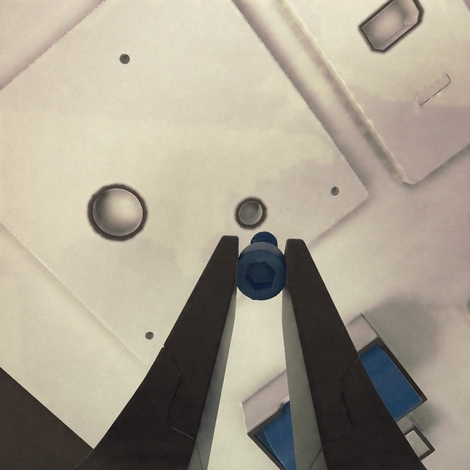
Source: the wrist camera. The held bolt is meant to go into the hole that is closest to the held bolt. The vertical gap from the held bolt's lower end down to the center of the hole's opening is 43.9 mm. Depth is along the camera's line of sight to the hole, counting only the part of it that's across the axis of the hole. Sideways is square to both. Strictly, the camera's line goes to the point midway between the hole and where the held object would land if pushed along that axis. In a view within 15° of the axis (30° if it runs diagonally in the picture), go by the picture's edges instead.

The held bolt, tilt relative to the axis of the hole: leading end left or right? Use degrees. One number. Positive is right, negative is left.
8
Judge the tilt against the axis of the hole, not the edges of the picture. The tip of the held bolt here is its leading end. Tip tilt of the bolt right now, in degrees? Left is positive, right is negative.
-8°
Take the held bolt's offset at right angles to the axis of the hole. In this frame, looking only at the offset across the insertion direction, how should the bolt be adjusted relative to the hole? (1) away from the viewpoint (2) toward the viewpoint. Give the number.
1
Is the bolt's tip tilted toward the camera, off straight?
No.
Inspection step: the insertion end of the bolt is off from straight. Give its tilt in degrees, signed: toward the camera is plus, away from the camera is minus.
-7°
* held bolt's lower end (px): (264, 244)
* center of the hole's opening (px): (250, 213)
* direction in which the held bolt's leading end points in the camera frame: [0.08, -0.24, 0.97]
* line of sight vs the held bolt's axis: 15°
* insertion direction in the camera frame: [-0.11, -0.28, 0.95]
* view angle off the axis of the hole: 16°
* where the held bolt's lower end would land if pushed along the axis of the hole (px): (245, 209)
